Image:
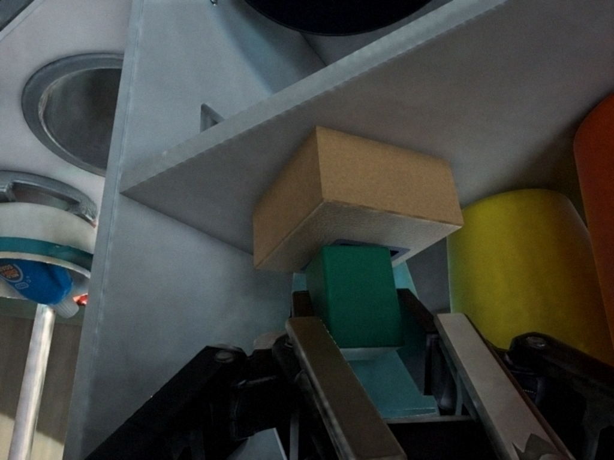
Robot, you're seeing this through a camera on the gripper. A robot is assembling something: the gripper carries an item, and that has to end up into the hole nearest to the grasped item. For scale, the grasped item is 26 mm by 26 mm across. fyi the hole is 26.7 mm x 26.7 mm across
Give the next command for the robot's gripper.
Roll the item 12° clockwise, as seen from its back end. Move the item 3.2 mm to the right and 8.8 mm further from the camera. Then push it straight in.

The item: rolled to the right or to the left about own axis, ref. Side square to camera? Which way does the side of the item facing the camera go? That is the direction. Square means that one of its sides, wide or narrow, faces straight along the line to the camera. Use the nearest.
right

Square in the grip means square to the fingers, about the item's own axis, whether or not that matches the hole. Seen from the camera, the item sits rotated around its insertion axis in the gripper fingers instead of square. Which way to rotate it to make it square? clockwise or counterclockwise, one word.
counterclockwise

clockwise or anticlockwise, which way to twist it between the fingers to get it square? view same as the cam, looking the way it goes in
anticlockwise
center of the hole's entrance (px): (353, 260)
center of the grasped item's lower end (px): (345, 258)
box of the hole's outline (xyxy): [309, 242, 400, 274]
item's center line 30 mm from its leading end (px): (354, 337)
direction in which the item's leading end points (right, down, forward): [-0.07, -0.90, 0.42]
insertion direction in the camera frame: [-0.07, -0.90, 0.43]
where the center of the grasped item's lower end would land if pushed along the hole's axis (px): (344, 252)
